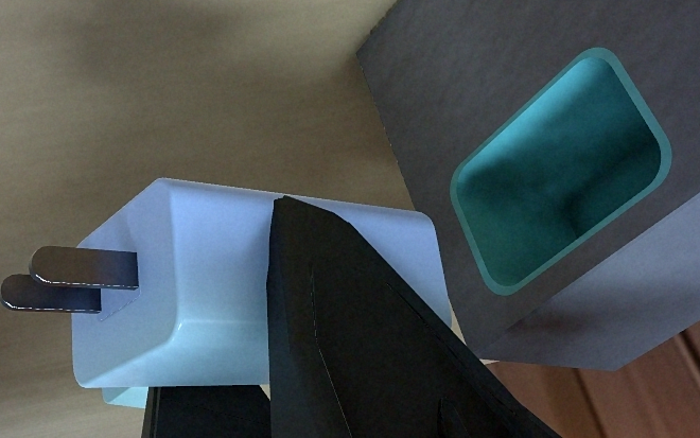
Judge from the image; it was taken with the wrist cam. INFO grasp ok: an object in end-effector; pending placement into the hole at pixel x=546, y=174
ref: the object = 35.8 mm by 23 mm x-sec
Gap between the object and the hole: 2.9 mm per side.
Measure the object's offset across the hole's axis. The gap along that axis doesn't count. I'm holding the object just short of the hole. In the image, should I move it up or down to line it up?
up

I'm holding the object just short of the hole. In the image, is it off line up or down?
down

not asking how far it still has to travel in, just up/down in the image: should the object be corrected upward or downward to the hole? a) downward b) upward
b

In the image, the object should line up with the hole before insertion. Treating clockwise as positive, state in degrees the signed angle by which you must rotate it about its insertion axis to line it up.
-15°

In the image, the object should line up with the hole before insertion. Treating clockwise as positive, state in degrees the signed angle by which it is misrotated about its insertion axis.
+15°

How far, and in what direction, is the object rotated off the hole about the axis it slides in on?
15 degrees clockwise

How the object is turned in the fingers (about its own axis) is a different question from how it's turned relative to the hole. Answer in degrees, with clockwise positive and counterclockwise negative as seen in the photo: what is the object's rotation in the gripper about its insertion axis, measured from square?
+15°

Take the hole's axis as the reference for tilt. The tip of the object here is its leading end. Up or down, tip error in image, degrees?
Up 3°

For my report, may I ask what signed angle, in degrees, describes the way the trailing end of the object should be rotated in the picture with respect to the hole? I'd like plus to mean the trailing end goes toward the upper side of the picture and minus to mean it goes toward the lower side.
+3°

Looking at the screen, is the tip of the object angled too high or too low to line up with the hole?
Too high

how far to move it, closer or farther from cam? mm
closer, 6.7 mm

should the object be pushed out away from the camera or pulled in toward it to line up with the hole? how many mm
pulled in toward the camera, 6.7 mm
